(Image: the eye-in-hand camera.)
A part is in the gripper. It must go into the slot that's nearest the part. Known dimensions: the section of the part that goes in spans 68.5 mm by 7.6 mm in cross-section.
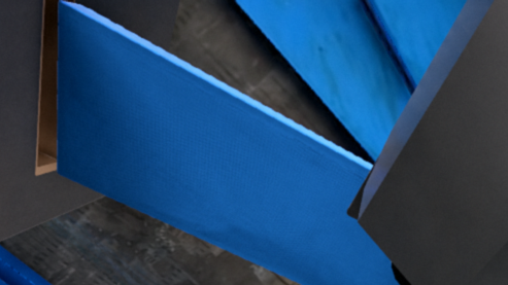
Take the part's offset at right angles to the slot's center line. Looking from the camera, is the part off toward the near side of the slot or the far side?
Near side
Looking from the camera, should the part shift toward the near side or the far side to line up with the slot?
Far side
